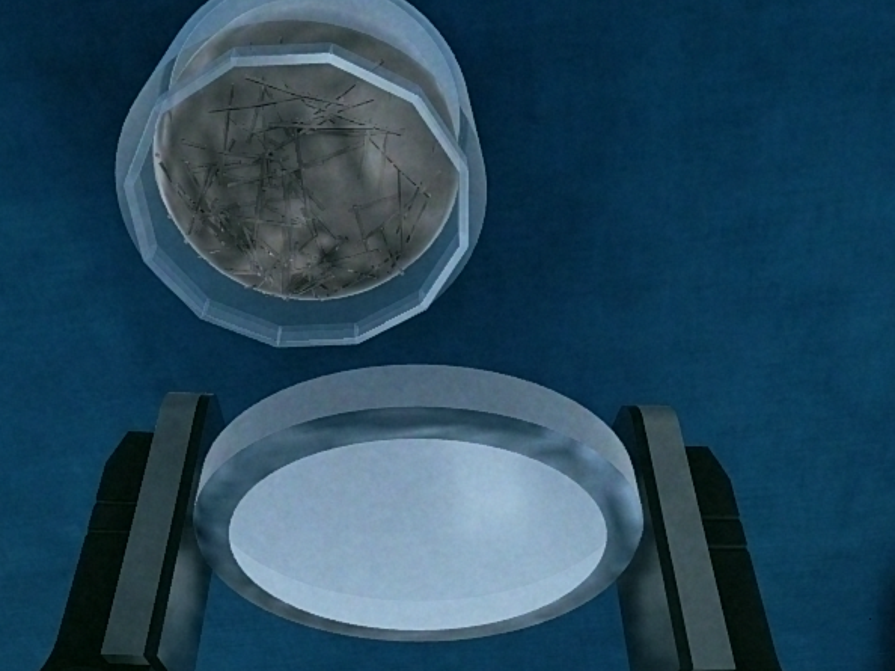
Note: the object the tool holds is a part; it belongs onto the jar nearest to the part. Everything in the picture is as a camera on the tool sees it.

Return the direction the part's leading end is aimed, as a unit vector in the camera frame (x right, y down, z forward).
[0.01, -0.68, 0.73]
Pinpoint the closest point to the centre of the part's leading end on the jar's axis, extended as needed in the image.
[277, 362]
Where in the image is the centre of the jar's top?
[300, 217]
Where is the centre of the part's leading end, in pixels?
[417, 503]
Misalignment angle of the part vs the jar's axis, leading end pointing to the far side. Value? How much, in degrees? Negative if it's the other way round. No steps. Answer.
-9
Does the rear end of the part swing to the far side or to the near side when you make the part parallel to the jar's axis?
Near side
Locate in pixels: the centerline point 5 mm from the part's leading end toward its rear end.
[417, 534]
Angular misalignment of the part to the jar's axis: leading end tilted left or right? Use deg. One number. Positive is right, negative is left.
1
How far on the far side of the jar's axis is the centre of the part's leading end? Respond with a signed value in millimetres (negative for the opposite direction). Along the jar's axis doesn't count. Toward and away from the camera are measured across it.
26
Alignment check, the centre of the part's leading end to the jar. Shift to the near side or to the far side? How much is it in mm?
Near side, 26 mm
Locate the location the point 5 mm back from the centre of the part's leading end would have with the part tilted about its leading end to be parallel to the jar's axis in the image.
[418, 531]
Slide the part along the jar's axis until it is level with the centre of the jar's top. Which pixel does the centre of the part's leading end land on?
[411, 346]
